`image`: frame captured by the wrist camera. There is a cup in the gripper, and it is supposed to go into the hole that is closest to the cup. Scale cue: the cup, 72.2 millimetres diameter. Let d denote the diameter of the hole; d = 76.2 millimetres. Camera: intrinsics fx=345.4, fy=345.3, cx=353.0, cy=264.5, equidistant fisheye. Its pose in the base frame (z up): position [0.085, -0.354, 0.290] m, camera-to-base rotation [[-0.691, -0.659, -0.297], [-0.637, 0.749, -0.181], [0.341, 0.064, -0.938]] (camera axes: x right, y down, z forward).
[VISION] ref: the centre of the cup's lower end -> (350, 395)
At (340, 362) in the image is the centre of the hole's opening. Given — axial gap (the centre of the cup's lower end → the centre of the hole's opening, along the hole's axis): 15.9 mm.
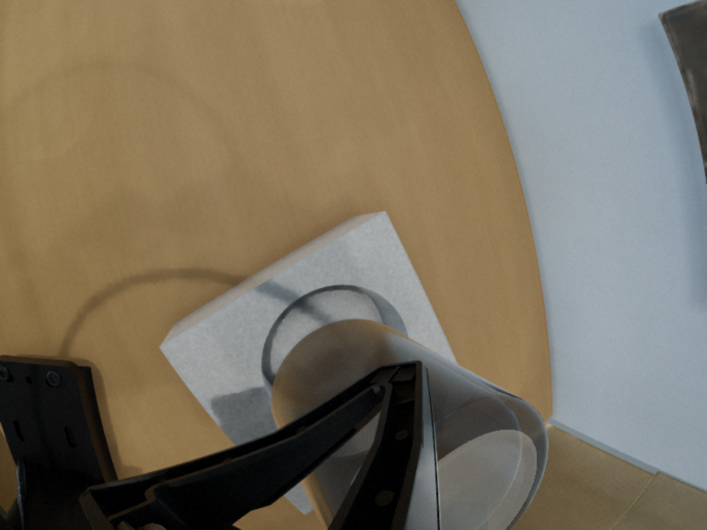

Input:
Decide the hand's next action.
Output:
Shift the cup 11 mm up in the image. Then guide it straight in.
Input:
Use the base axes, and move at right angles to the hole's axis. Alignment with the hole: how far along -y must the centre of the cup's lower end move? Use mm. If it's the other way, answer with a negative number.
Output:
8
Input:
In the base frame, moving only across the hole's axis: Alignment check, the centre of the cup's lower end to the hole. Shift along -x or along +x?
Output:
+x
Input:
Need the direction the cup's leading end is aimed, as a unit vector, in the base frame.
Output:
[0.01, 0.02, -1.00]
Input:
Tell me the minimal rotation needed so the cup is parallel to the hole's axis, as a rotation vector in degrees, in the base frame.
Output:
[-1, 1, 0]
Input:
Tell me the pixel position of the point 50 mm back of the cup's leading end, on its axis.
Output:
(403, 452)
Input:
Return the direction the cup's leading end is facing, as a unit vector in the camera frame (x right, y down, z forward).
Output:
[-0.36, -0.06, 0.93]
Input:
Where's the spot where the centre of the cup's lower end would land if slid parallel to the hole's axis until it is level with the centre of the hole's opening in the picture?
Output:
(339, 382)
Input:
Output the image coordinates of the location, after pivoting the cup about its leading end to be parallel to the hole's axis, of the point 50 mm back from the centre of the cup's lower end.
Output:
(401, 453)
